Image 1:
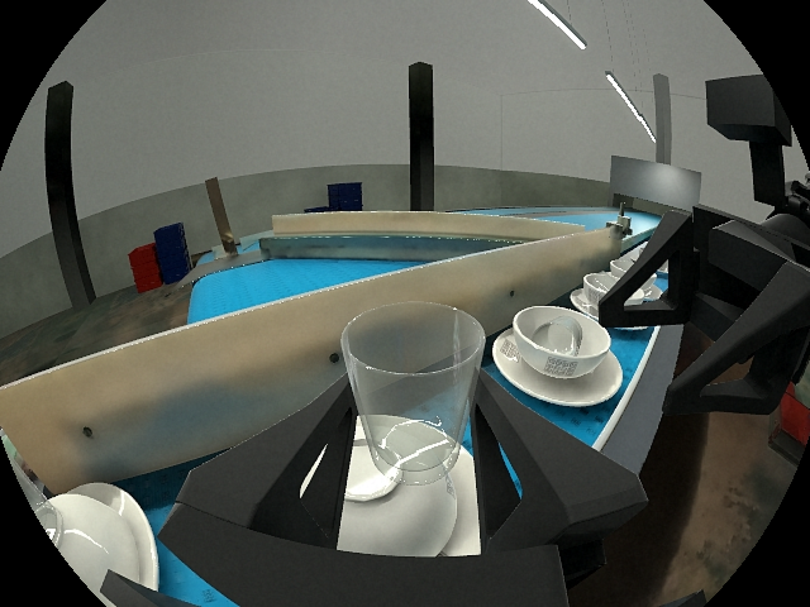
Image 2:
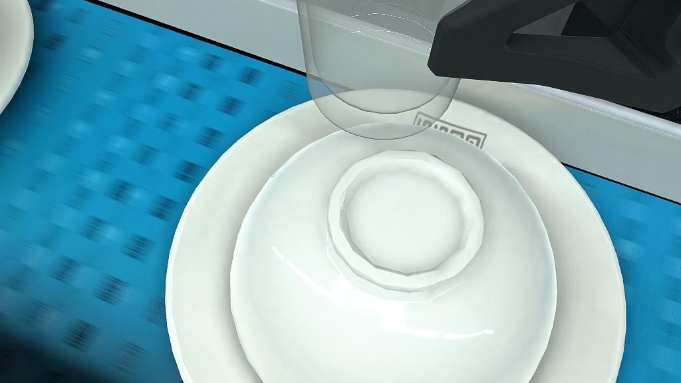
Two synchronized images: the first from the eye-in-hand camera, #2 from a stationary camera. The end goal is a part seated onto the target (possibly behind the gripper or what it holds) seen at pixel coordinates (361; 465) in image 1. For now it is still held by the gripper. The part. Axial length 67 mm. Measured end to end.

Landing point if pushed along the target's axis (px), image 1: [414, 476]
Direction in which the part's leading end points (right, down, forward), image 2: [-0.02, 0.48, 0.87]
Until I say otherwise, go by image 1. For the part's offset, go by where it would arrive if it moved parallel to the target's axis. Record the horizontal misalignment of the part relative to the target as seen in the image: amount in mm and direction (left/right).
27.4 mm right
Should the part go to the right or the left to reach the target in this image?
The left
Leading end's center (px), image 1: [414, 452]
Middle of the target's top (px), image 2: [406, 213]
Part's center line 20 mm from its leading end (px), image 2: [386, 32]
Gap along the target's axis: 23.5 mm
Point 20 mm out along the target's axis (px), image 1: [357, 443]
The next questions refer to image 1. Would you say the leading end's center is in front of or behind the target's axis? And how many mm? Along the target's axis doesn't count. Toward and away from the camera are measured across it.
10.9 mm in front
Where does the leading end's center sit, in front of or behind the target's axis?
In front
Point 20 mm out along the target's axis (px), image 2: [415, 177]
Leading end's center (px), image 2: [380, 83]
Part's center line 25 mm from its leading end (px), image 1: [414, 417]
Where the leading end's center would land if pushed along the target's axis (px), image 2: [375, 132]
